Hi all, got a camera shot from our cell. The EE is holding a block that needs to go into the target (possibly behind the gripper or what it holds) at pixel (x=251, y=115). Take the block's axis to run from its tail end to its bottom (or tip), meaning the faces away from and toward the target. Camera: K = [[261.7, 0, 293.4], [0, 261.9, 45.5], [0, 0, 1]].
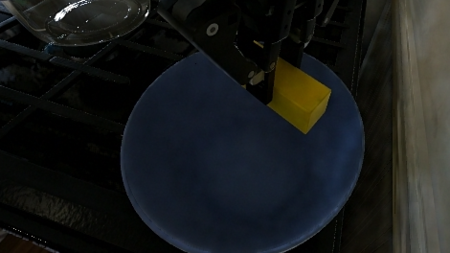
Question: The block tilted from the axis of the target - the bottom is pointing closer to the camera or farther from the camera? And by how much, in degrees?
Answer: Farther, 1.1°
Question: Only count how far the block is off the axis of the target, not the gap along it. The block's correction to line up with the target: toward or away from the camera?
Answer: Toward
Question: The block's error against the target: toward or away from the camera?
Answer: Away
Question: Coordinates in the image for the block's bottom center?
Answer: (274, 93)
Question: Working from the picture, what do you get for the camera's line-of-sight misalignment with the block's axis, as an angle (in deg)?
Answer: 37.5°
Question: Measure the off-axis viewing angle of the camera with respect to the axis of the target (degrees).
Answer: 34.0°
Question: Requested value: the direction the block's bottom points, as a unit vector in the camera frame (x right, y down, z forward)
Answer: [-0.10, 0.74, 0.67]
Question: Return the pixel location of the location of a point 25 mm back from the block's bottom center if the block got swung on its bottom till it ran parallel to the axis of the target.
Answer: (276, 72)
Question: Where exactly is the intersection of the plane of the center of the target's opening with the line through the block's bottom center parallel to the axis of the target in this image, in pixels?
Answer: (274, 94)
